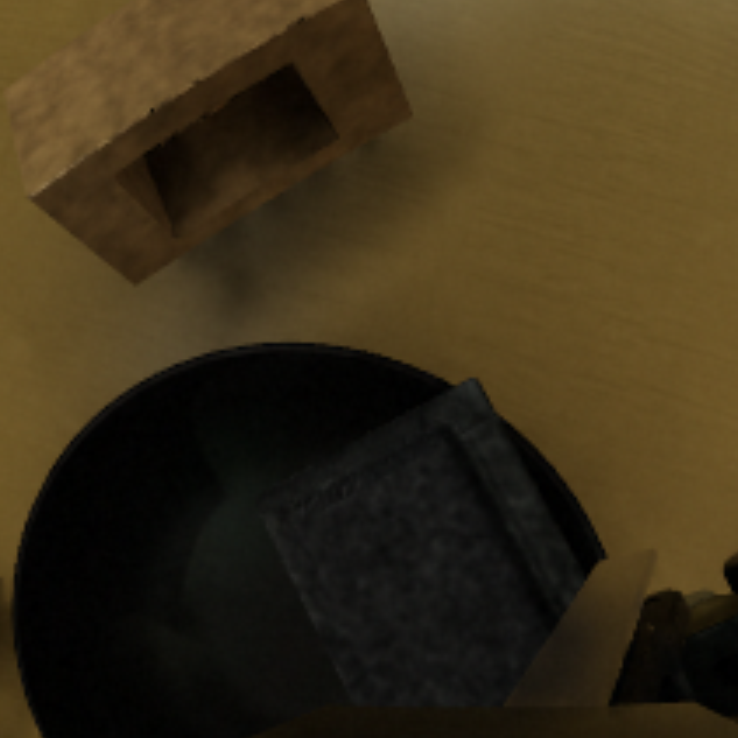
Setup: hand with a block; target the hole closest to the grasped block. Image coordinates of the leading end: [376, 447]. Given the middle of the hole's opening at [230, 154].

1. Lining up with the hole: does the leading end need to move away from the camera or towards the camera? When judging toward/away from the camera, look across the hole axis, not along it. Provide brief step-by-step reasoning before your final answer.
Leading end at [376, 447], hole at [230, 154]
Gap along the axis ≈ 86.1 mm
Pushed straight in, it lands at [235, 169]
Its miss has a component of 15.6 px away from the camera
Scale that way ≈ 2.61 px/mm
Offset = 15.6 / 2.61 = 6.0 mm
So: Towards
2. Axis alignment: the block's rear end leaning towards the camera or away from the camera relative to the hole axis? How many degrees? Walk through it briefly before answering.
If it were straight, the block would be seen about 69° from end-on
It's seen about 76° from end-on
Its rear end leans 76 - 69 = 7° away from the camera, so its leading end points towards the camera
So: 7° away
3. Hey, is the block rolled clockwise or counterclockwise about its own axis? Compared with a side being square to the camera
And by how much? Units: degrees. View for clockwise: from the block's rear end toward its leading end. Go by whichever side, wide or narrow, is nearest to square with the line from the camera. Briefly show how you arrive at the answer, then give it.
Across its leading end, its midline runs from [274, 503] to [481, 390]
Square to the camera, that would run from [270, 501] to [482, 393]
So it's rolled about 7° counterclockwise
So: 7° counterclockwise
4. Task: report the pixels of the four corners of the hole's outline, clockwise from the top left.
[111, 176], [296, 58], [340, 138], [176, 240]
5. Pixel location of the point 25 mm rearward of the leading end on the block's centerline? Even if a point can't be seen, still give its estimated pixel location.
[431, 554]
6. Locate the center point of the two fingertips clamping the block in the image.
[510, 684]
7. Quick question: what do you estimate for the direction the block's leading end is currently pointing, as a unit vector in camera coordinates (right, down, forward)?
[-0.46, -0.86, 0.21]
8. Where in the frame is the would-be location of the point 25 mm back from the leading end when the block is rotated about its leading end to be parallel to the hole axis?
[431, 551]
